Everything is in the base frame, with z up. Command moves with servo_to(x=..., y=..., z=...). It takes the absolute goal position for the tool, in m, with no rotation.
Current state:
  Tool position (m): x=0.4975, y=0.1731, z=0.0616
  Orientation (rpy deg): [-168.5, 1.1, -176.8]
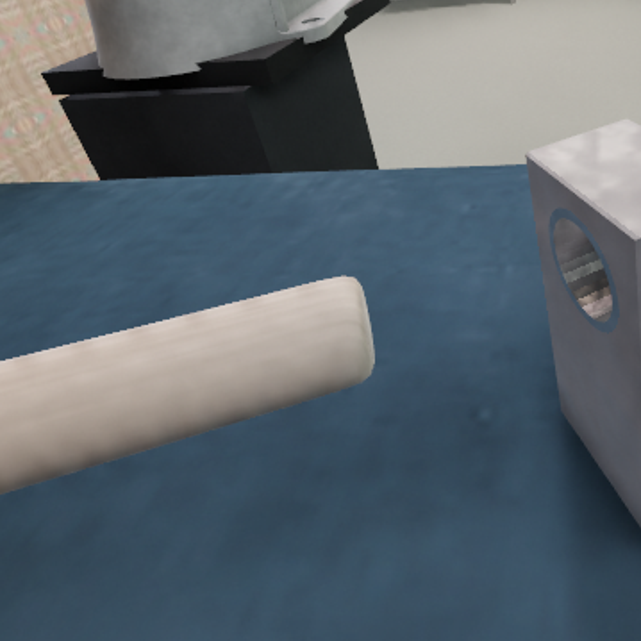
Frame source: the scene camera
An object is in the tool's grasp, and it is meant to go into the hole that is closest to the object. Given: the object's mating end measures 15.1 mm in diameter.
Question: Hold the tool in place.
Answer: servo_to(x=0.4975, y=0.1731, z=0.0616)
